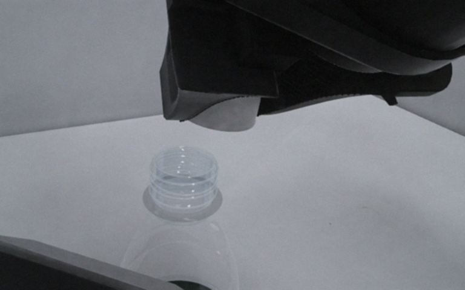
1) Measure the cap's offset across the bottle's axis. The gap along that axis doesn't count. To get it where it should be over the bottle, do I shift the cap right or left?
left

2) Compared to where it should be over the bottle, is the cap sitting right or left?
right

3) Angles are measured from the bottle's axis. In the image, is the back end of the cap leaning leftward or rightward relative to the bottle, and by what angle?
Rightward, 6°

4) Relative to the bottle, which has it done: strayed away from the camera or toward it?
away

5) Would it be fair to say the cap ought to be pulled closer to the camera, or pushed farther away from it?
pulled

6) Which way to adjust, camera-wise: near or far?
Near.
